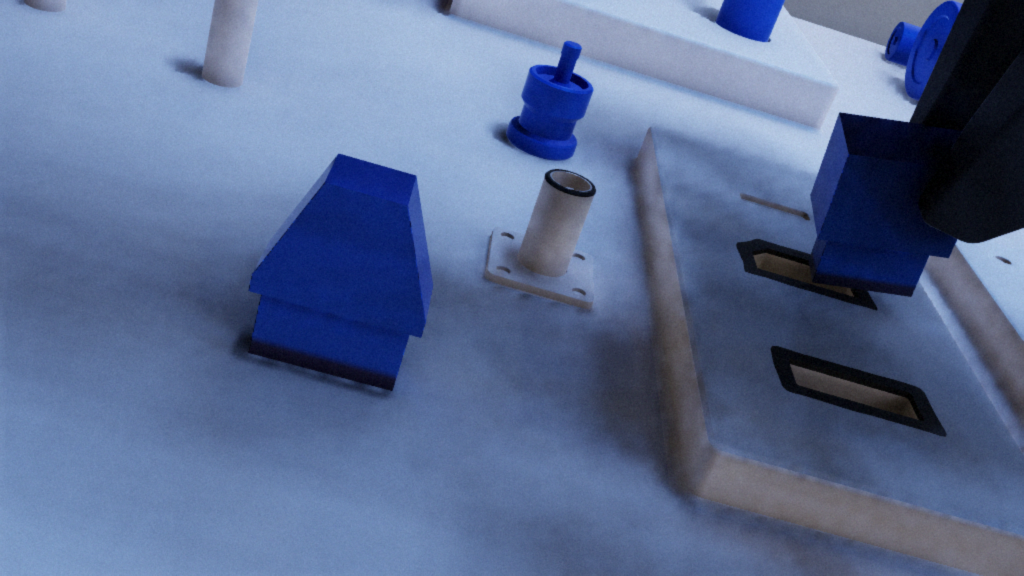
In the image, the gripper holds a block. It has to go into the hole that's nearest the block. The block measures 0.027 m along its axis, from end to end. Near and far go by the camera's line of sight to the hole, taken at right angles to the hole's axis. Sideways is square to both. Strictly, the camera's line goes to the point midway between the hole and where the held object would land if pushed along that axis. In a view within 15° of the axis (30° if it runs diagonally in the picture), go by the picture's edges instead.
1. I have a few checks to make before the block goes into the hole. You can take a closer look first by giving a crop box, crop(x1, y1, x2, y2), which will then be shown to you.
crop(674, 110, 1024, 460)
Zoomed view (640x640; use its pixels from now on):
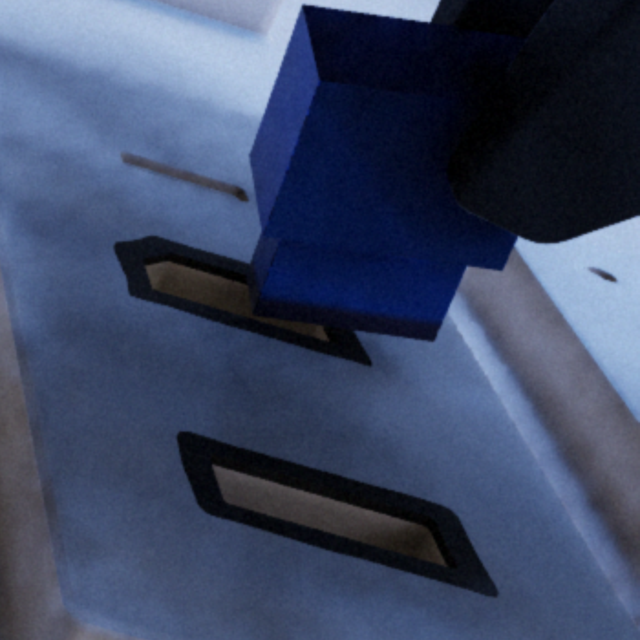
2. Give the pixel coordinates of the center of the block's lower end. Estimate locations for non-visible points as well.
(337, 301)
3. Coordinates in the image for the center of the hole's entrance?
(236, 292)
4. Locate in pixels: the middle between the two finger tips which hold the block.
(485, 175)
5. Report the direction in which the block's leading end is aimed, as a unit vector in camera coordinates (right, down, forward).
[-0.10, 0.75, 0.65]
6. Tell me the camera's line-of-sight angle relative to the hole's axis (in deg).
69
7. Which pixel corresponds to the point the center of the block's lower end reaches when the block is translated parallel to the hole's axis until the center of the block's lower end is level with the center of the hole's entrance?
(323, 328)
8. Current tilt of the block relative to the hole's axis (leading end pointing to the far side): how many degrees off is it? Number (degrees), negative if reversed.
+15
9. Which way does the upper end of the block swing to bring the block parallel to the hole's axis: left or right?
Right
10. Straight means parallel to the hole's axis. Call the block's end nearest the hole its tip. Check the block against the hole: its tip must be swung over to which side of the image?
Left
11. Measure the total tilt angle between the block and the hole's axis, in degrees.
16
